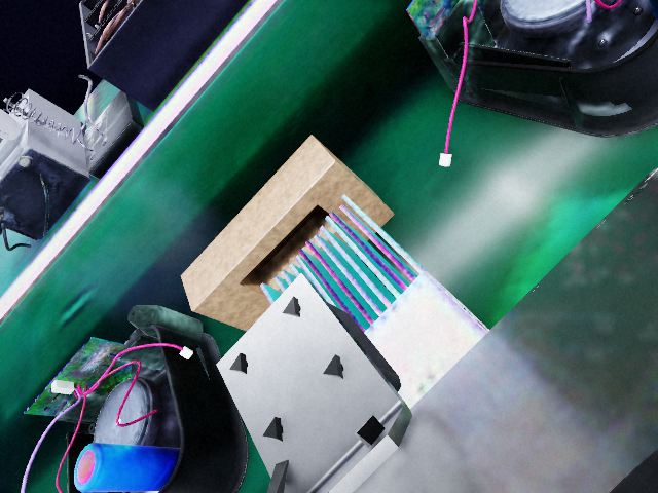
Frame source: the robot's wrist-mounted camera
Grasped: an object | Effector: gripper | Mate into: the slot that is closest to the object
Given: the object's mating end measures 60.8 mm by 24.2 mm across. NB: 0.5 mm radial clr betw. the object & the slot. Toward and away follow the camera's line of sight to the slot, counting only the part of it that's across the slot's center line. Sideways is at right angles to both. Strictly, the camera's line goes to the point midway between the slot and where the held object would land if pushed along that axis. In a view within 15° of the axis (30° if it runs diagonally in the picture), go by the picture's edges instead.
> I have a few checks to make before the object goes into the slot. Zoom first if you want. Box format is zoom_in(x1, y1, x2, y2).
zoom_in(160, 113, 540, 493)
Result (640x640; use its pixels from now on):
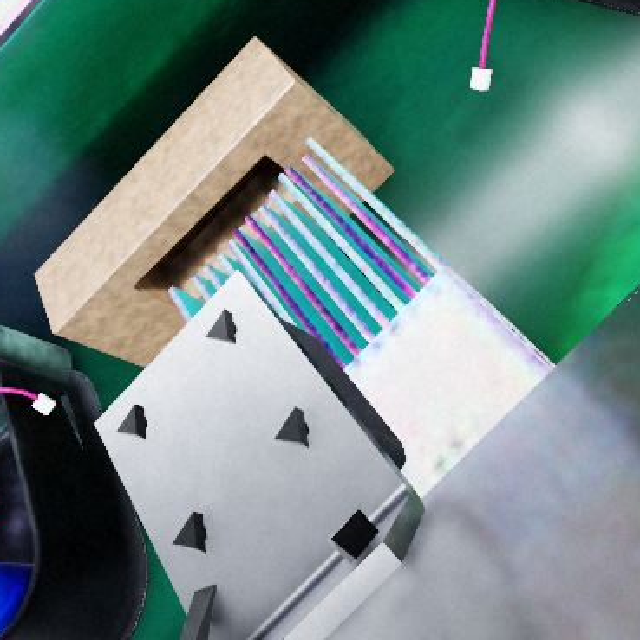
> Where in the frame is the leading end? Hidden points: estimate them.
(260, 229)
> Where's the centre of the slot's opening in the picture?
(221, 236)
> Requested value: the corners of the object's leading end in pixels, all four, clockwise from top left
(308, 135), (351, 173), (218, 315), (166, 288)
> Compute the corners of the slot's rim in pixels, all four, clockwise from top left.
(262, 152), (308, 186), (184, 311), (132, 287)
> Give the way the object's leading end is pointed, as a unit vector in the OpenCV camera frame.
[-0.47, -0.56, 0.68]
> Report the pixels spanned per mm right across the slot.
3.0
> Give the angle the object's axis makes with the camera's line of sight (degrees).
46
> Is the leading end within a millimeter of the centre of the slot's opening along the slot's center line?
no
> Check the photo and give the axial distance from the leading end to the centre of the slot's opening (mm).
21.9
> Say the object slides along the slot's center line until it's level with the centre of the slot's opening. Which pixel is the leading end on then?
(233, 188)
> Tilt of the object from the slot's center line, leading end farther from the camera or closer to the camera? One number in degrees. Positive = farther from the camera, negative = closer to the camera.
0
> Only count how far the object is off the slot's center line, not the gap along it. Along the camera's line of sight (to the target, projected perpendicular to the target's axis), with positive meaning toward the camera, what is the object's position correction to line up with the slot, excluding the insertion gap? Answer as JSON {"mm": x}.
{"mm": -15.7}
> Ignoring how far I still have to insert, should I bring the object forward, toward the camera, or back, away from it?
I should bring it back.
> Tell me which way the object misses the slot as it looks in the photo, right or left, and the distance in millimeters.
Right, 11.5 millimeters
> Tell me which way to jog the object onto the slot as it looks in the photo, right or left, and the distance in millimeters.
Left, 11.5 millimeters
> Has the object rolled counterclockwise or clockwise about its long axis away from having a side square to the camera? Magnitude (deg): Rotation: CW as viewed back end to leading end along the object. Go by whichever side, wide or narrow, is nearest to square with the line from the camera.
12° counterclockwise
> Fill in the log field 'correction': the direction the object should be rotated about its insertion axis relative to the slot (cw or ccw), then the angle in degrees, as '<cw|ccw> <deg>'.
ccw 2
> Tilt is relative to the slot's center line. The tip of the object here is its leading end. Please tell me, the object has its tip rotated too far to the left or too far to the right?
Too far to the left.
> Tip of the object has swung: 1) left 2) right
1
